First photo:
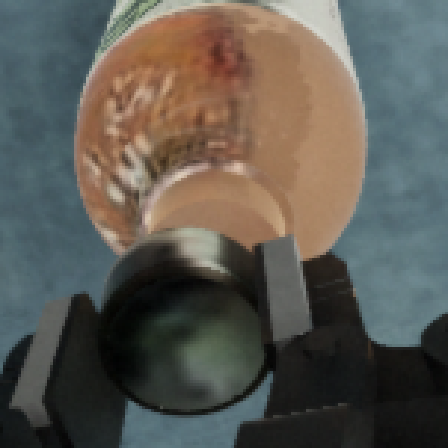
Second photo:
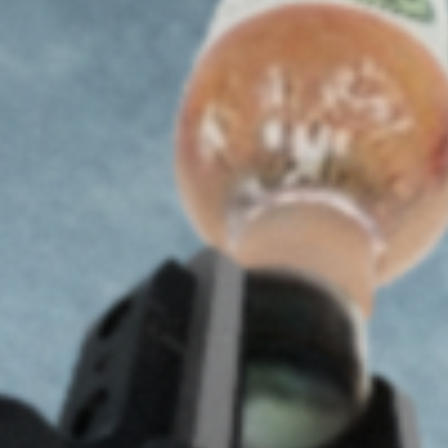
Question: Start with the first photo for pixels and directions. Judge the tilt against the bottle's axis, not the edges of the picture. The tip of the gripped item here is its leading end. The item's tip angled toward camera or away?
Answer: away

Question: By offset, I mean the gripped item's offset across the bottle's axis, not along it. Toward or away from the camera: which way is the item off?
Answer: Away from the camera

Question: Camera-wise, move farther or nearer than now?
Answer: Nearer

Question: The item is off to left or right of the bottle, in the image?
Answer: Left

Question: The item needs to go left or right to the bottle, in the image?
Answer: Right

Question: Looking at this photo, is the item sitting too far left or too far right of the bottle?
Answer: It's sitting too far left.

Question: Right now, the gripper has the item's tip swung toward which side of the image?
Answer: Left
